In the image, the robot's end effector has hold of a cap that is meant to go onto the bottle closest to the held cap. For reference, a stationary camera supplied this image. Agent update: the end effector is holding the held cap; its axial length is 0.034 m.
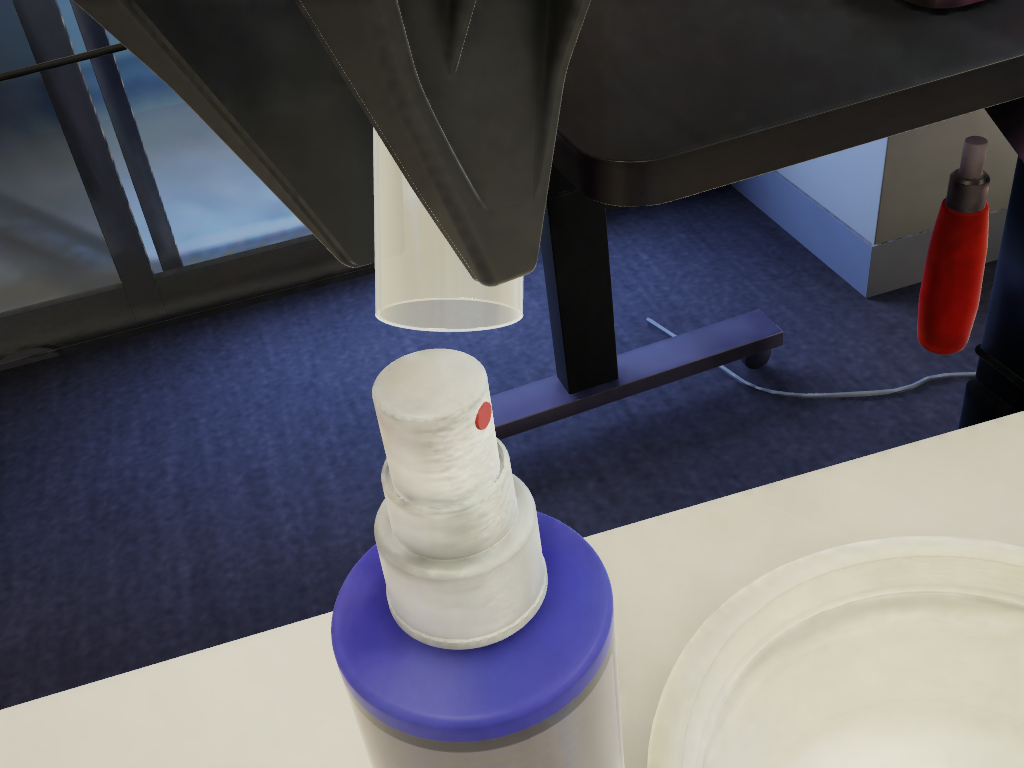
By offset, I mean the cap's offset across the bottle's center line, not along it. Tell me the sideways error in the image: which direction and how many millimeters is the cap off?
Right, 4.8 mm
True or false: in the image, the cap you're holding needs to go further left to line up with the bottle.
True
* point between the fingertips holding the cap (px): (439, 270)
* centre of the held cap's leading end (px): (449, 314)
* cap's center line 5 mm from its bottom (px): (449, 281)
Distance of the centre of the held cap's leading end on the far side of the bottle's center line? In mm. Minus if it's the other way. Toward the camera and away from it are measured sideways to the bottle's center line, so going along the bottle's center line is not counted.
7.0
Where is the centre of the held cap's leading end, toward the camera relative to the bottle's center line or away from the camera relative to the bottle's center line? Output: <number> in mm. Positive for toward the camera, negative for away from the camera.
-7.0
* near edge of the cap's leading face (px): (458, 332)
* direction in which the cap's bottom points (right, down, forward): [-0.02, 0.96, 0.29]
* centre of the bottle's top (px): (428, 380)
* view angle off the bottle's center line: 54°
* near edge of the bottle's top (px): (434, 416)
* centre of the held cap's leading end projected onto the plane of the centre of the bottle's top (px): (455, 347)
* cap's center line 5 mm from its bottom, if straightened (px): (444, 286)
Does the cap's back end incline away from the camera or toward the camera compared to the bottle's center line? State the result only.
away
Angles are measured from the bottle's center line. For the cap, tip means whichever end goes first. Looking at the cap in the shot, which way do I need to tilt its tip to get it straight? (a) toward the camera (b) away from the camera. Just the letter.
b
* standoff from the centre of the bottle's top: 6.2 mm
